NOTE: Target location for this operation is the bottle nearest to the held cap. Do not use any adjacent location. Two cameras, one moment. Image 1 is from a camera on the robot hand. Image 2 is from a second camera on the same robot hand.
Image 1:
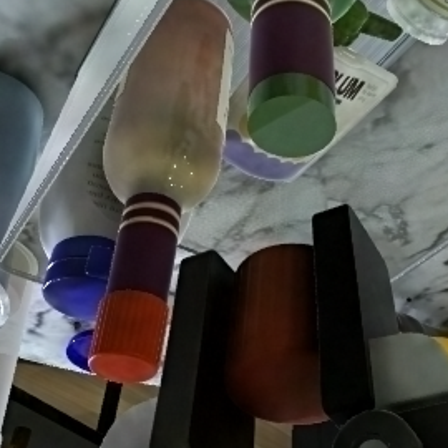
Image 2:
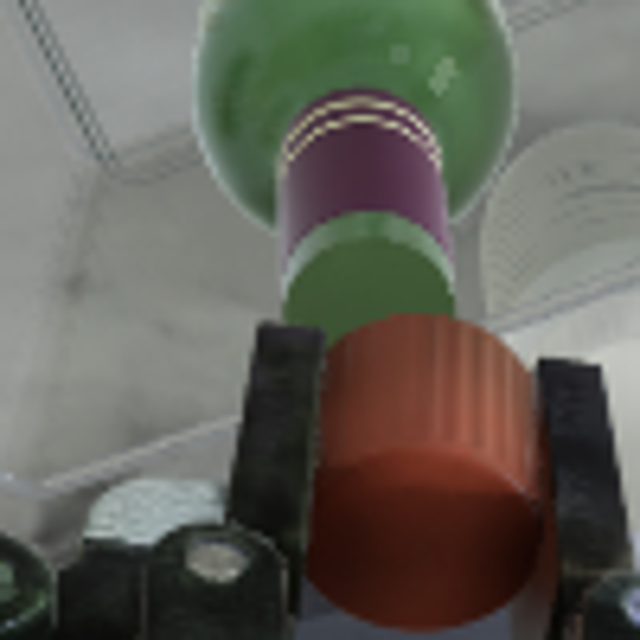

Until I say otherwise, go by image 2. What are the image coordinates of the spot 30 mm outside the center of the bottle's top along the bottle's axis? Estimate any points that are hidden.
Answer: x=379, y=443
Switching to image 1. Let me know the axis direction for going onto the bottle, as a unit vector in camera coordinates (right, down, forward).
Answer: [0.01, -0.66, 0.75]
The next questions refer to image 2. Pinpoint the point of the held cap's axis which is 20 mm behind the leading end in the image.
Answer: x=418, y=534
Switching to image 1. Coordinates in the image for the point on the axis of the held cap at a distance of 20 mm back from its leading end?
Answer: x=293, y=380
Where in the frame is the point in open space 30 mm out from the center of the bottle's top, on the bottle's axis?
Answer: x=292, y=239
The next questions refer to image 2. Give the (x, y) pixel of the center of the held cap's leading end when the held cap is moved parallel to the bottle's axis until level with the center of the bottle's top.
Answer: x=404, y=263
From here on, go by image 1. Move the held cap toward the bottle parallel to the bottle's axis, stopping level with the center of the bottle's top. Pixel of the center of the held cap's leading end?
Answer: x=293, y=151
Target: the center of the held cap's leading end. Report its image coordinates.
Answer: x=294, y=283
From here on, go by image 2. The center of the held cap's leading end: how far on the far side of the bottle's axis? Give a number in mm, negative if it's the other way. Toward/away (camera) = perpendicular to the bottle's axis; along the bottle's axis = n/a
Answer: -6.5
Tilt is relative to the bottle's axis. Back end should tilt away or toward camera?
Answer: toward
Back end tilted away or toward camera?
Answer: away
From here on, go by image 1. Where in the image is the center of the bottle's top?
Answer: x=291, y=128
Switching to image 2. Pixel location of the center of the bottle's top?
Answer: x=369, y=316
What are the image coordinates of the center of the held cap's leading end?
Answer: x=420, y=409
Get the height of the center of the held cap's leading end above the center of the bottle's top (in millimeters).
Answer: 34.9 mm
